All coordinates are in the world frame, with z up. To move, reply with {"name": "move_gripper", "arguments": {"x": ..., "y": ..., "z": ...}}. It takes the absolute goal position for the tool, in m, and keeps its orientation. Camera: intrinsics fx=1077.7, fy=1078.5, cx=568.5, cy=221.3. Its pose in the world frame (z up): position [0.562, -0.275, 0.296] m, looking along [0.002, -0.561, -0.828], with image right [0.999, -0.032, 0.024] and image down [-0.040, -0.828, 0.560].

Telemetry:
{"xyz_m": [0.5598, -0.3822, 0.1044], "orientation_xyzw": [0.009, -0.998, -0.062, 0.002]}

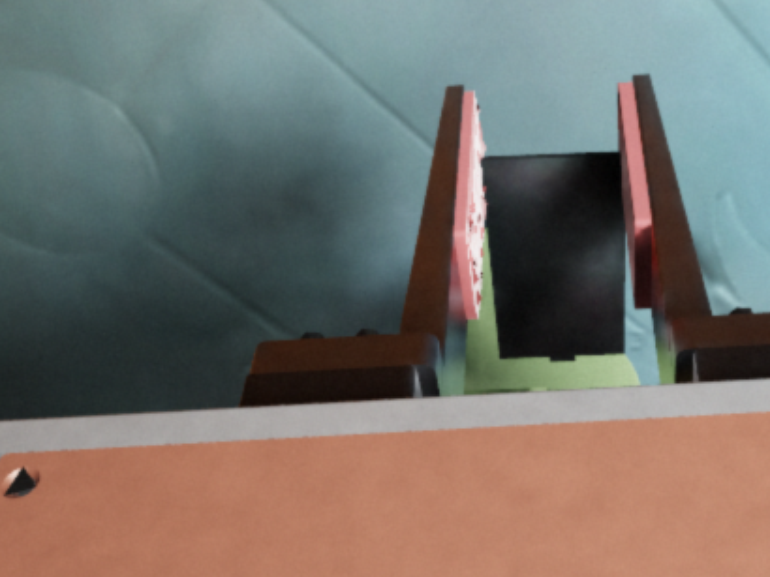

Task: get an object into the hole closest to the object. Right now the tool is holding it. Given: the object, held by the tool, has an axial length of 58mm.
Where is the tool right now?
[0.5598, -0.3822, 0.1044]
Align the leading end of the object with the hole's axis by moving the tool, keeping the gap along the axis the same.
{"name": "move_gripper", "arguments": {"x": 0.5433, "y": -0.3822, "z": 0.0844}}
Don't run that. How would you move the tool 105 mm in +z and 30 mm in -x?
{"name": "move_gripper", "arguments": {"x": 0.5298, "y": -0.3822, "z": 0.2094}}
